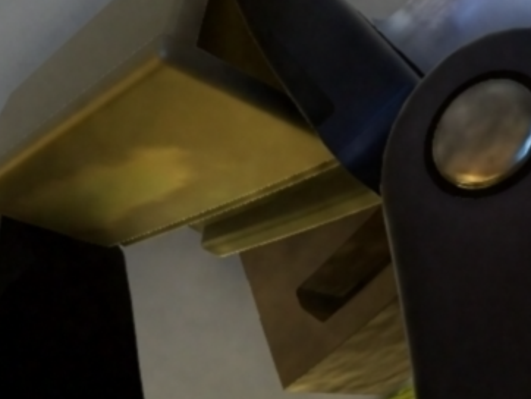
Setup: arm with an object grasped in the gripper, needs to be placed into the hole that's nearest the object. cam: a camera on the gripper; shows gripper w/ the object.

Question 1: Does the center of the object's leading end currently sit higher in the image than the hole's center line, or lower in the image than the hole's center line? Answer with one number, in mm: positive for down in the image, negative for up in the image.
0.5
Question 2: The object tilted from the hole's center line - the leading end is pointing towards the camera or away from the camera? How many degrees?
1° away
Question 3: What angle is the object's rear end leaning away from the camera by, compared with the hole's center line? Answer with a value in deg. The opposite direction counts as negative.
-1
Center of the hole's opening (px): (387, 231)
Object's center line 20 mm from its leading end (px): (213, 141)
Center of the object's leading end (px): (311, 208)
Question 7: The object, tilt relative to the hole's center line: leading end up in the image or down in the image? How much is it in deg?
10° down
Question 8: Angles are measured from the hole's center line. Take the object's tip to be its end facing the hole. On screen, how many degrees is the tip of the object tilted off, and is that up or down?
10°, down
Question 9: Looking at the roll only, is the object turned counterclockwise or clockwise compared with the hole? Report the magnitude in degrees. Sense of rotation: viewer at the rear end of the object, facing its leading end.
24° clockwise
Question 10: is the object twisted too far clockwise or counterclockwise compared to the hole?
clockwise
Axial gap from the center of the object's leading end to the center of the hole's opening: 17.7 mm
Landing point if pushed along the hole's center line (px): (385, 234)
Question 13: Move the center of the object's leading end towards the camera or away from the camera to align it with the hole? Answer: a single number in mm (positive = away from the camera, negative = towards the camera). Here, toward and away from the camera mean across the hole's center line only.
-0.2
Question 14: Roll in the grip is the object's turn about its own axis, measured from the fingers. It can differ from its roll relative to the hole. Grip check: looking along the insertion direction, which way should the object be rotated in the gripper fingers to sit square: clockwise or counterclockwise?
Counterclockwise
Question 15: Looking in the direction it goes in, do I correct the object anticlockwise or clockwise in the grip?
anticlockwise
